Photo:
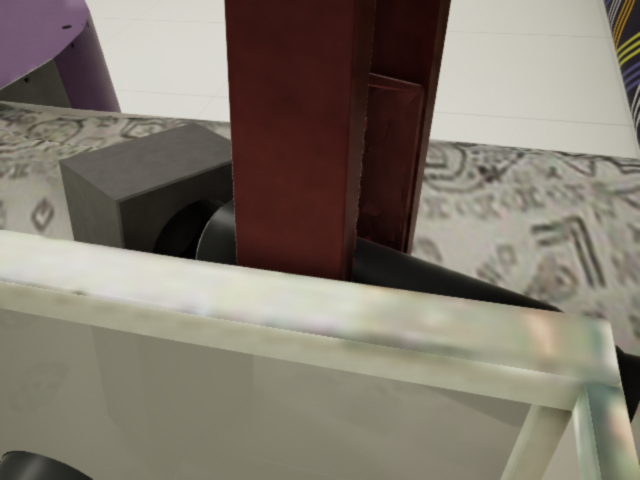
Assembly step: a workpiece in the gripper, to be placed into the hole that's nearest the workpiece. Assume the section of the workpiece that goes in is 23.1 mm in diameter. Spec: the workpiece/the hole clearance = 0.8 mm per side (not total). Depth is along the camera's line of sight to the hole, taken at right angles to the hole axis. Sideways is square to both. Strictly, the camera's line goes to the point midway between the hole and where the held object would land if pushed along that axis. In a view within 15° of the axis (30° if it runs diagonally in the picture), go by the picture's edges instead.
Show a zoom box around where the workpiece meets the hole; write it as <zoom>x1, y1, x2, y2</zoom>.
<zoom>110, 120, 350, 360</zoom>
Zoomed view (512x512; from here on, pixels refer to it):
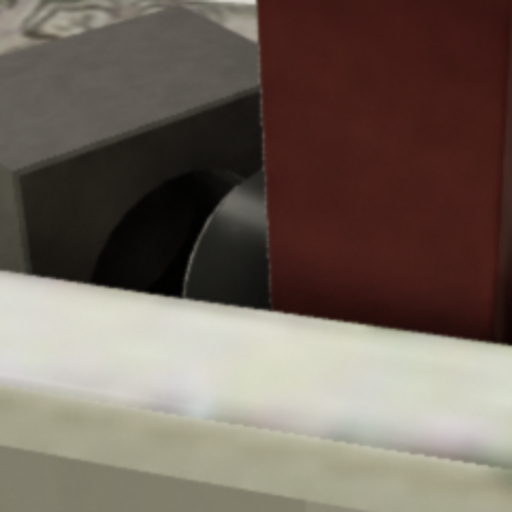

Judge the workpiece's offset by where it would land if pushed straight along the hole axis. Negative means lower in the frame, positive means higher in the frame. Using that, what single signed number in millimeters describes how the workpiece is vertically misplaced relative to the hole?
+4.2 mm

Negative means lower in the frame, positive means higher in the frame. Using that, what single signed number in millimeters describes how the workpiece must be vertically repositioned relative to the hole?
-4.2 mm

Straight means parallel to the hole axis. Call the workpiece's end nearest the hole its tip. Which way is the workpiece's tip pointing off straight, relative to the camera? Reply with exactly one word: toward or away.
toward

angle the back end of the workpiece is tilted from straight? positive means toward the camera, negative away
-10°

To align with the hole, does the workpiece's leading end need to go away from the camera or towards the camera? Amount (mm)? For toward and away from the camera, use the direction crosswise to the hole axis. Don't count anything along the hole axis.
Away, 3.3 mm

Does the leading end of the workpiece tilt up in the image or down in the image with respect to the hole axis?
Down

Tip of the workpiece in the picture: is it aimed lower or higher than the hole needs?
lower

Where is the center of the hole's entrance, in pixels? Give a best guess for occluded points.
(184,271)

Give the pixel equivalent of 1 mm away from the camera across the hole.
6.2

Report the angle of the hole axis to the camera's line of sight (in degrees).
47 deg

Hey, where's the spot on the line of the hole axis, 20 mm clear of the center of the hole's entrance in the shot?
(302,353)

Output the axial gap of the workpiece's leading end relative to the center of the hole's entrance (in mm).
9.4 mm

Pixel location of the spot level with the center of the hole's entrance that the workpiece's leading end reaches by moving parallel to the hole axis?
(188,229)
